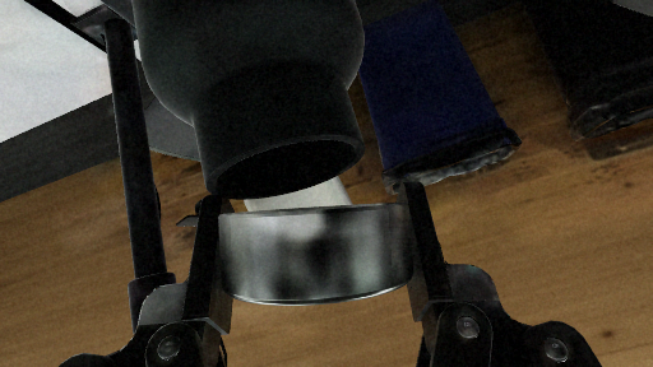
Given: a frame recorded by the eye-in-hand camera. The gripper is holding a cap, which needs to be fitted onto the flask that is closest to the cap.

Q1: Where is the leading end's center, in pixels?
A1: (314, 208)
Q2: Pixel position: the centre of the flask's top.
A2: (288, 172)
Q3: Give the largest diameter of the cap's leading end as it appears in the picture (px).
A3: 190 px
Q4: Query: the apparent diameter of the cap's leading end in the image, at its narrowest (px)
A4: 4 px
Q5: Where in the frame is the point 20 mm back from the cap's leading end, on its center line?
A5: (318, 273)
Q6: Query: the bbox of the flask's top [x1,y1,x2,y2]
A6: [205, 135, 365, 200]
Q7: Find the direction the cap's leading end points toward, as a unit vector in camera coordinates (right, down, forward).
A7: [-0.06, -1.00, 0.05]
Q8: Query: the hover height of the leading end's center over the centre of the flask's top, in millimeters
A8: 11.7 mm
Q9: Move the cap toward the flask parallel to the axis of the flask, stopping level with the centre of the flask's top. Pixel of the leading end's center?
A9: (304, 172)
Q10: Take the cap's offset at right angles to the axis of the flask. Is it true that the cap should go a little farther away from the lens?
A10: No
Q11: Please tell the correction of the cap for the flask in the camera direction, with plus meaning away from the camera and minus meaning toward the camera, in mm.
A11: -4.4 mm
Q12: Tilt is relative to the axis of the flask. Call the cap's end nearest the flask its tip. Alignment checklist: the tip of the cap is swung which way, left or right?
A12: right
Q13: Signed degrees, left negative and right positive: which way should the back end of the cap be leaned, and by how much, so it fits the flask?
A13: +12°
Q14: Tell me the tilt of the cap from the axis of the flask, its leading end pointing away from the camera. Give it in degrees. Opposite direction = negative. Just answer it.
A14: -13
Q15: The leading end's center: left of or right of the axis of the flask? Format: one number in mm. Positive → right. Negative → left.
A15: 4.7
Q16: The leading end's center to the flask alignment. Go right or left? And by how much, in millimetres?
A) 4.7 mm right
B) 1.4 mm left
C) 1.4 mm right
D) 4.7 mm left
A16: D
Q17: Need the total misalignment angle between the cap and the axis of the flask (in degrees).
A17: 17°
